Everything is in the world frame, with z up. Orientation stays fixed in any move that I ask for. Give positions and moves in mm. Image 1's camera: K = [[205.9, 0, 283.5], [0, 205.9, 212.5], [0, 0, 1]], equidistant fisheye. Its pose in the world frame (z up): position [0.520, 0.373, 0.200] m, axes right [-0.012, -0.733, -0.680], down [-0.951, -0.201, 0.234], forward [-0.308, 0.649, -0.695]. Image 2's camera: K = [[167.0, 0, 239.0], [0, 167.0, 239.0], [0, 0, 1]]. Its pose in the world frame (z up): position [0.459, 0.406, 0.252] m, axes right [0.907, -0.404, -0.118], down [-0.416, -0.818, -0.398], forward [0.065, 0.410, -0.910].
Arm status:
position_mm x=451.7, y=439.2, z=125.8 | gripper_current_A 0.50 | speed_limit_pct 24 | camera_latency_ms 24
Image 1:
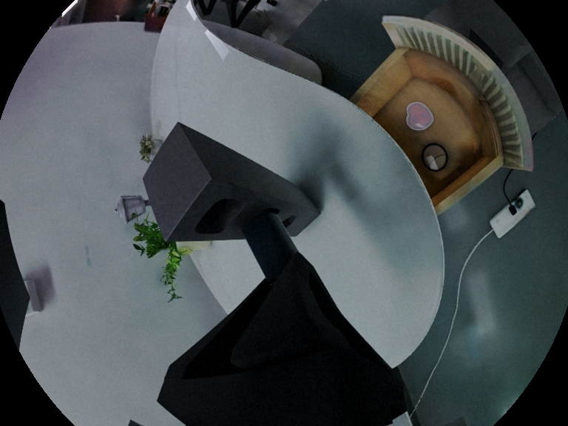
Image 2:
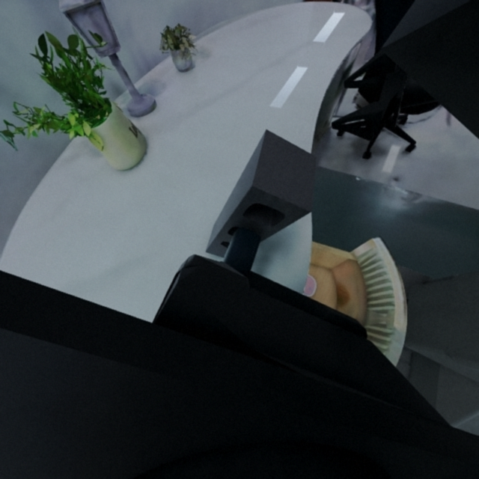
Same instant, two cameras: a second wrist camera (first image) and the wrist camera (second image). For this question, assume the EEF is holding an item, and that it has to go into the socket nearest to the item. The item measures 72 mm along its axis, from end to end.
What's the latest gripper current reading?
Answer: 0.50 A
